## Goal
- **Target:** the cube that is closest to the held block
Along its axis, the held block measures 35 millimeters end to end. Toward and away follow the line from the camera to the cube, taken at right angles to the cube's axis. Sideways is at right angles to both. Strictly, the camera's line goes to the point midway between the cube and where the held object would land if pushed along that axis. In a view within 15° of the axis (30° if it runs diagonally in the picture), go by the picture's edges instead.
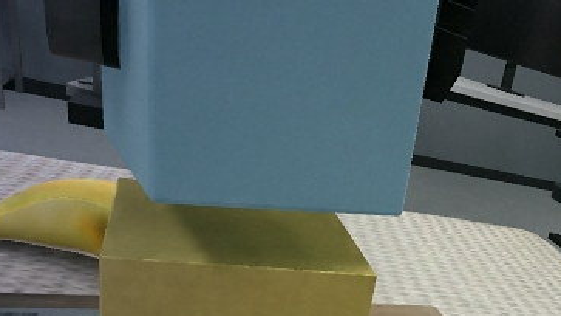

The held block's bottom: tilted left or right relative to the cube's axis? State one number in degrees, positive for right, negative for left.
1
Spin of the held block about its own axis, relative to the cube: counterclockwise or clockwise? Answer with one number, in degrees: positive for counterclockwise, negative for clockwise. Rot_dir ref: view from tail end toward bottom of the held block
11
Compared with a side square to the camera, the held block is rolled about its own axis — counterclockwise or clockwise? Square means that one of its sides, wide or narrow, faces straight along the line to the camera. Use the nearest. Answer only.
counterclockwise
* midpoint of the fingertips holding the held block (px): x=252, y=44
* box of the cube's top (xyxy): [97, 175, 379, 275]
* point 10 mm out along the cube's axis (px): x=247, y=162
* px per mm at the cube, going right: 6.9
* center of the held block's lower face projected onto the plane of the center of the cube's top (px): x=250, y=228
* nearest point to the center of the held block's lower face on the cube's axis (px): x=246, y=171
